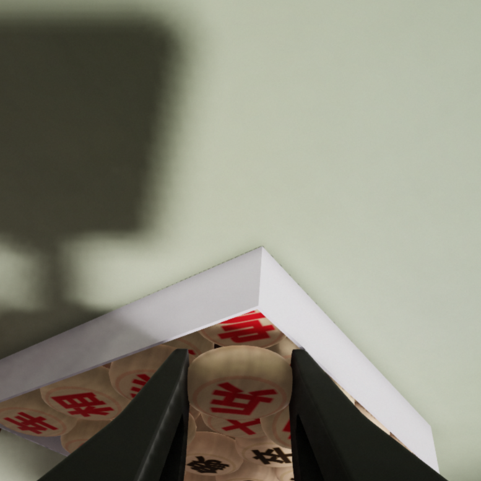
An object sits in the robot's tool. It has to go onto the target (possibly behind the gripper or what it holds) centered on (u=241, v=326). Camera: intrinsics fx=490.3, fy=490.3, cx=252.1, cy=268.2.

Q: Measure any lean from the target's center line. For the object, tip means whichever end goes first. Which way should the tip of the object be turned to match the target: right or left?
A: Right
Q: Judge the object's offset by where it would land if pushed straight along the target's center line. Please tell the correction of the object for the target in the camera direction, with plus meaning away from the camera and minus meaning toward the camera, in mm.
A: -4.3 mm
